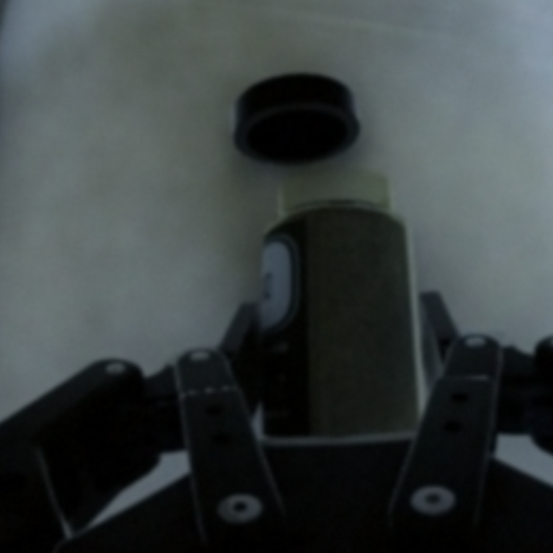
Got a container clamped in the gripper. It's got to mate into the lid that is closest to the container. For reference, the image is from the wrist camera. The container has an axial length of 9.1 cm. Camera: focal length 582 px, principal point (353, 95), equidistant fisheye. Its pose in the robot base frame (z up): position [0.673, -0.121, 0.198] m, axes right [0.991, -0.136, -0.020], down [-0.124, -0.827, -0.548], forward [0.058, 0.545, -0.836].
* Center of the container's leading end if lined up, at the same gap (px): (304, 208)
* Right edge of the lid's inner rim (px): (347, 131)
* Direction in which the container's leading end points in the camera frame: [-0.04, -0.84, 0.54]
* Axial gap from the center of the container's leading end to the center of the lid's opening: 27 mm
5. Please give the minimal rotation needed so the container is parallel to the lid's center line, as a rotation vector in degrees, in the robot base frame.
[0, 0, 6]
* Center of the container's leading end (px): (335, 191)
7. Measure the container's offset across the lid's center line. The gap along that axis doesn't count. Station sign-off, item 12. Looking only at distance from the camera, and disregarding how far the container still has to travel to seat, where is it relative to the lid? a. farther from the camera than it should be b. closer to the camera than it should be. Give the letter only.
b
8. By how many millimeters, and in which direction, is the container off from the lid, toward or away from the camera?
11 mm toward the camera
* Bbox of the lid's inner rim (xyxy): [247, 110, 346, 160]
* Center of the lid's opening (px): (297, 137)
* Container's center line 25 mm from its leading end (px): (338, 269)
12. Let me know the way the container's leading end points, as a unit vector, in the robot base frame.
[0.10, 1.00, 0.01]
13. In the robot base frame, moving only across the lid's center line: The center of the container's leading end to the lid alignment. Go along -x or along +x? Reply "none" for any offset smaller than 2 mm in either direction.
-x
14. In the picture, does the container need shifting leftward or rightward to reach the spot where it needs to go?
It needs shifting leftward.
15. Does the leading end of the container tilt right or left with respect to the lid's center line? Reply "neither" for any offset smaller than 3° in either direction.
Right
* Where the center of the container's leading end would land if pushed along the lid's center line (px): (326, 117)
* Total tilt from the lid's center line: 5.6°
